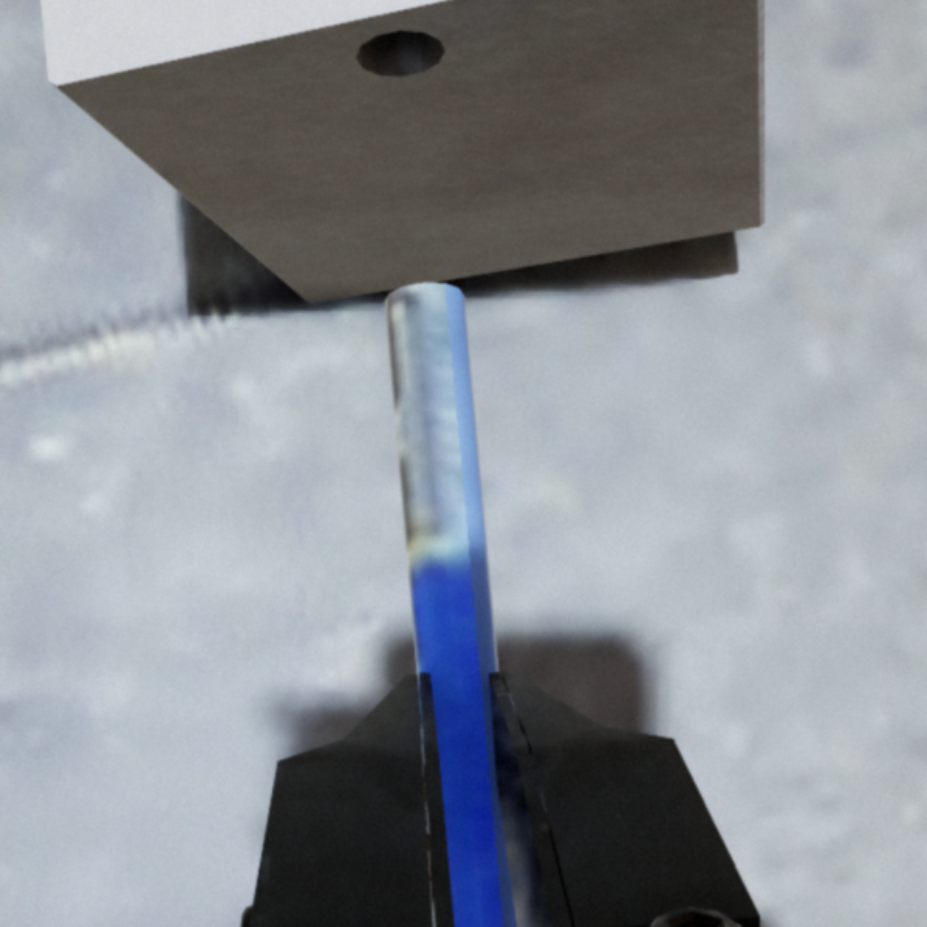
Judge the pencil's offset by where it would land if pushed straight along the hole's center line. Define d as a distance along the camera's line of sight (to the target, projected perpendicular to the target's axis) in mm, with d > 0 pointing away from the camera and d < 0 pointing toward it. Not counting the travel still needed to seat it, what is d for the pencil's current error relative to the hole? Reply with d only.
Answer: 1.8

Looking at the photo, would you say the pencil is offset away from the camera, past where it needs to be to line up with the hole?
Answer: Yes

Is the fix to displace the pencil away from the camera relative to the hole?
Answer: No

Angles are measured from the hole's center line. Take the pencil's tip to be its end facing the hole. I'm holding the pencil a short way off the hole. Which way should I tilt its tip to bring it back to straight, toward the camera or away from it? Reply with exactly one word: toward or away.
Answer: toward

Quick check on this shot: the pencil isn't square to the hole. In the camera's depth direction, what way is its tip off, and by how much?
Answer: Away from the camera, 3.8°
